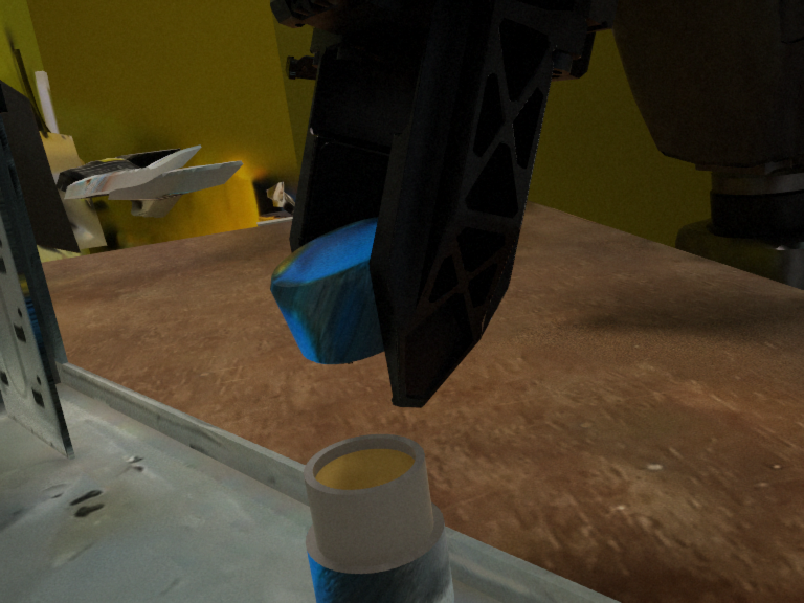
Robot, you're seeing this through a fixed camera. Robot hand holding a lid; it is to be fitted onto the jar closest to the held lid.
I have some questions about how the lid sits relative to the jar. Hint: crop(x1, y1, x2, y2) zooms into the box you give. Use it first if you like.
crop(150, 140, 560, 550)
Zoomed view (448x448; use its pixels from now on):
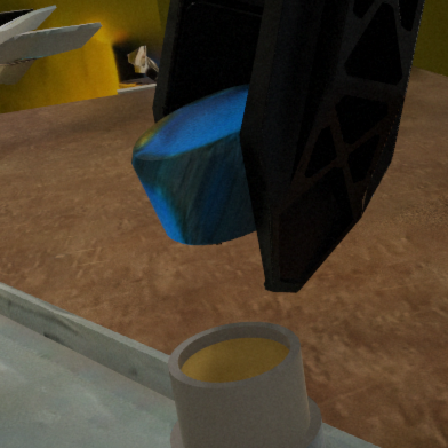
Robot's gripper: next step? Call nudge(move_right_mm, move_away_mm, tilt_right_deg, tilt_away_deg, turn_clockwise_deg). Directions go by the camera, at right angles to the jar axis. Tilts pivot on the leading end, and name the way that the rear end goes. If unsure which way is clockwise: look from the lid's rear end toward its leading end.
nudge(-6.2, -8.6, 15, 8, 0)
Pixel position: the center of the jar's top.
(234, 352)
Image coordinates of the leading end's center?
(241, 199)
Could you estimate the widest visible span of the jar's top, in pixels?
135
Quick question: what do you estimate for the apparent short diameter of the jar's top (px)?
63
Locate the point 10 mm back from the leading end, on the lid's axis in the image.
(222, 157)
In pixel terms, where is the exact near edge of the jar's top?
(238, 386)
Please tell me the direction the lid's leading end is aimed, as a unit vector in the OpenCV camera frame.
[0.36, 0.85, 0.39]
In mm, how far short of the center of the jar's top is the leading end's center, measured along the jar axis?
29 mm
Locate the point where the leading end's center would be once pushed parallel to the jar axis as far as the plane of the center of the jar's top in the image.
(260, 328)
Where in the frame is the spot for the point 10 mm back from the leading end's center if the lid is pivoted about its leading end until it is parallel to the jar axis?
(234, 152)
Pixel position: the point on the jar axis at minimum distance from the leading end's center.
(212, 217)
